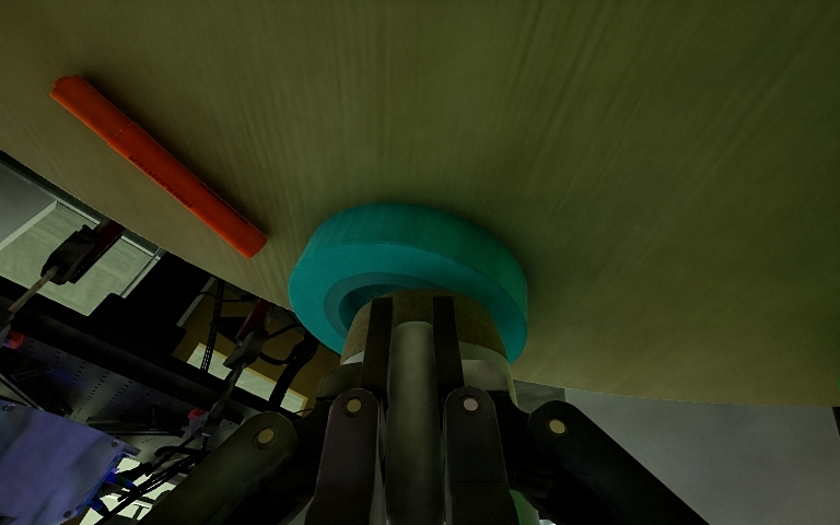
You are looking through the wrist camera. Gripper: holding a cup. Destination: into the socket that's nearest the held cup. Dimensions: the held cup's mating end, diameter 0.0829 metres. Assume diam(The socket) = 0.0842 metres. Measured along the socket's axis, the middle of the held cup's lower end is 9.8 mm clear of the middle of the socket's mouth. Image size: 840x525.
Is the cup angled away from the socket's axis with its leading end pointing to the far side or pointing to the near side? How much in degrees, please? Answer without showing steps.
Near side, 2.7°

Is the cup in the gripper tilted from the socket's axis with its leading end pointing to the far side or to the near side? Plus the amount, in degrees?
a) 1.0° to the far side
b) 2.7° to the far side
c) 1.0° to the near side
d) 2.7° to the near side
d

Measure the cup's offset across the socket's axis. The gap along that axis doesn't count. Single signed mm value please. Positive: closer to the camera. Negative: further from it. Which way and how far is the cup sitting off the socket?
26

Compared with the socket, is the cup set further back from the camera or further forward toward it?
Further forward

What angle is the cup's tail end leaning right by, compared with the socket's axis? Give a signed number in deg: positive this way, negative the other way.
13.2
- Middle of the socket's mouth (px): (403, 327)
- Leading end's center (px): (422, 322)
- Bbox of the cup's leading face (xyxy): [354, 285, 489, 350]
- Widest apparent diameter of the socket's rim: 135 px
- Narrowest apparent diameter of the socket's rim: 70 px
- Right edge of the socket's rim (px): (468, 343)
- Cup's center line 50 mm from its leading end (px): (425, 416)
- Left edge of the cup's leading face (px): (354, 320)
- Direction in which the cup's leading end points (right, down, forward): [-0.03, -0.80, 0.60]
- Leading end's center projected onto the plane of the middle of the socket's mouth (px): (425, 308)
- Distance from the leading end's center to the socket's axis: 28 mm
